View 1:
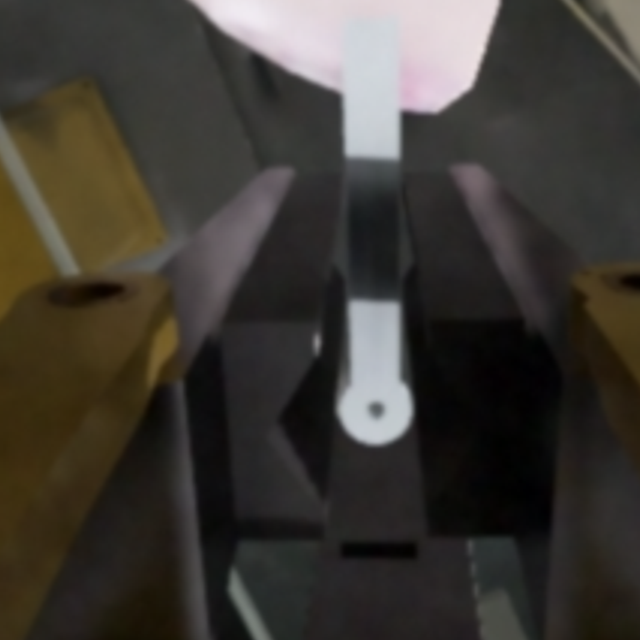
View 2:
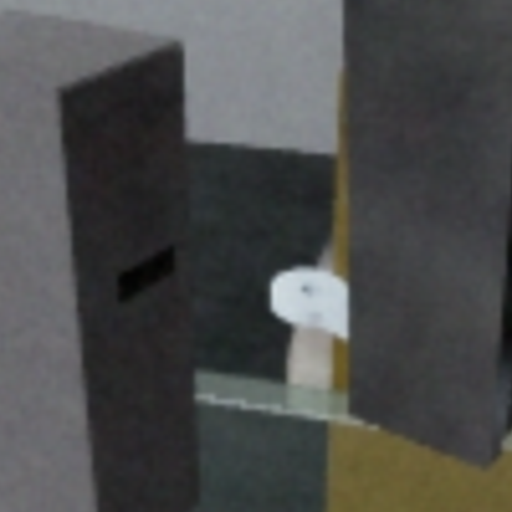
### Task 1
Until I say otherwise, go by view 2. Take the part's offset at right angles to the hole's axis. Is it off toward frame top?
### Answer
Yes
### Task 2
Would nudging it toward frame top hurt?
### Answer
Yes
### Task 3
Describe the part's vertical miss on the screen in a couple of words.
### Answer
Too far up
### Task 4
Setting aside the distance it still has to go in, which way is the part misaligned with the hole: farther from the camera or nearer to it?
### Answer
Nearer
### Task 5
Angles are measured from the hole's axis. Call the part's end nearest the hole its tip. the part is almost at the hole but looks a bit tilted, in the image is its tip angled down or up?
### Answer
its tip is angled up.
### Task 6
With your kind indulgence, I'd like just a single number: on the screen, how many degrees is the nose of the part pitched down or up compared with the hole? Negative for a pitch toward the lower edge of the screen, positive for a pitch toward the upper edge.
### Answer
+6°
